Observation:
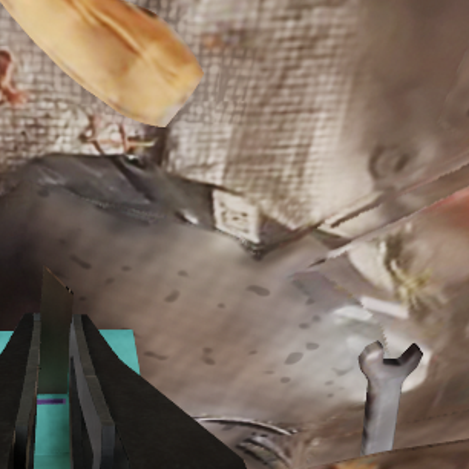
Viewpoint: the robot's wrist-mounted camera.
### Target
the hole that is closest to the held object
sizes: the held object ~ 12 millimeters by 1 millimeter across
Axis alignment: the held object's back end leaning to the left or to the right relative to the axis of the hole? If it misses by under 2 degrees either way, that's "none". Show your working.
Leading end at [50, 393]
50 mm back along its center line: [54, 300]
If it were straight, that would be at [51, 289]
The difference has a component of 2.9 px to the right
At about 3.25 px/mm, that's 2.9 / 3.25 = 0.9 mm
Its back end leans asin(0.9 / 50) = 1° that way, so its leading end points to the left
Answer: none
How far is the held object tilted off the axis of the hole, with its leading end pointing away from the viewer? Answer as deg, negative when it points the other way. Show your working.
If it were straight, the held object would be seen about 36° from end-on
It's seen about 31° from end-on
Its back end leans 36 - 31 = 5° toward the viewer, so its leading end points away from the viewer
Answer: +5
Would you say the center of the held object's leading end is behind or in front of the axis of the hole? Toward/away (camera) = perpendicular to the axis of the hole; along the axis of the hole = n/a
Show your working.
Leading end at [50, 393], hole at [45, 401]
Gap along the axis ≈ 1.2 mm
Pushed straight in, it lands at [50, 395]
Its miss has a component of 6.3 px away from the viewer
Scale that way ≈ 2.47 px/mm
Offset = 6.3 / 2.47 = 2.6 mm
Answer: Behind
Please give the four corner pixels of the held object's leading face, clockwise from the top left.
[33, 392], [66, 391], [66, 394], [33, 394]
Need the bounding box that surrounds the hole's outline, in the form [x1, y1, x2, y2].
[27, 399, 63, 404]
